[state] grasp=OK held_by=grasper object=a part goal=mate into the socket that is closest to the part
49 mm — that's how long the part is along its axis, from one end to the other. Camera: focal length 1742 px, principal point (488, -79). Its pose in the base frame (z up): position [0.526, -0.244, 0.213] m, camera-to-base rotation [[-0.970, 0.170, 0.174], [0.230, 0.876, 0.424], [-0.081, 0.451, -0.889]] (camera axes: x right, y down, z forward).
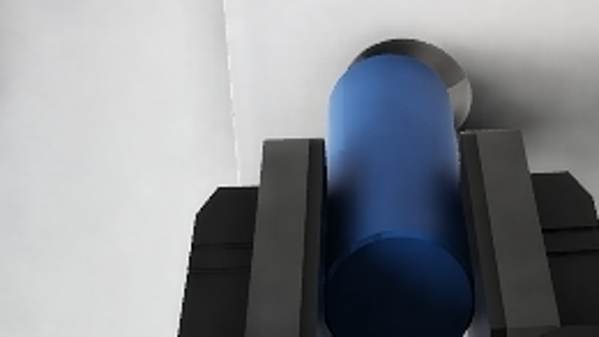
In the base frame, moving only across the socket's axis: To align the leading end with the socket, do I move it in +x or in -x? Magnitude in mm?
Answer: 1.8 mm -x
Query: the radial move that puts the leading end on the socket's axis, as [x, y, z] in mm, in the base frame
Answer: [-1.8, 0.4, 0.0]
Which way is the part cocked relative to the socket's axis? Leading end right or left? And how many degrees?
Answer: 7° left
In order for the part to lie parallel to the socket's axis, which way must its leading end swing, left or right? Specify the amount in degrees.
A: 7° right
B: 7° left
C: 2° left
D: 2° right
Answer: A
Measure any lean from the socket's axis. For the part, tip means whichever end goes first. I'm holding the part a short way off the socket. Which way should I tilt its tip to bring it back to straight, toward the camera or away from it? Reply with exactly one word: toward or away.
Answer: toward
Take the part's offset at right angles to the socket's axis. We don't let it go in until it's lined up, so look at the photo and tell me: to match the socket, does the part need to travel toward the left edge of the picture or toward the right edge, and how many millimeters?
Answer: Toward the right edge, 1.8 mm
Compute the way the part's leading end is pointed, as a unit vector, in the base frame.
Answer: [0.19, 0.12, -0.97]
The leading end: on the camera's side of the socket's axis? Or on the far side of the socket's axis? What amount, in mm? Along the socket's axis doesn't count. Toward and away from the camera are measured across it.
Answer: 0.4 mm to the far side
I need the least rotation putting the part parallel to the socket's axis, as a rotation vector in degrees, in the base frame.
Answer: [-7, 11, 0]
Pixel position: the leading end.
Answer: (389, 110)
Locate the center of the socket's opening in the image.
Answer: (407, 94)
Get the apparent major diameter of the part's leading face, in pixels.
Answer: 124
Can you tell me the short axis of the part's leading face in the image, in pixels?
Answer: 113
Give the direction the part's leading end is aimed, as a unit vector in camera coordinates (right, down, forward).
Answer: [-0.07, -0.30, 0.95]
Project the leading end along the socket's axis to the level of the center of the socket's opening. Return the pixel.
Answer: (393, 94)
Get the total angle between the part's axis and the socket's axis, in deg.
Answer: 13
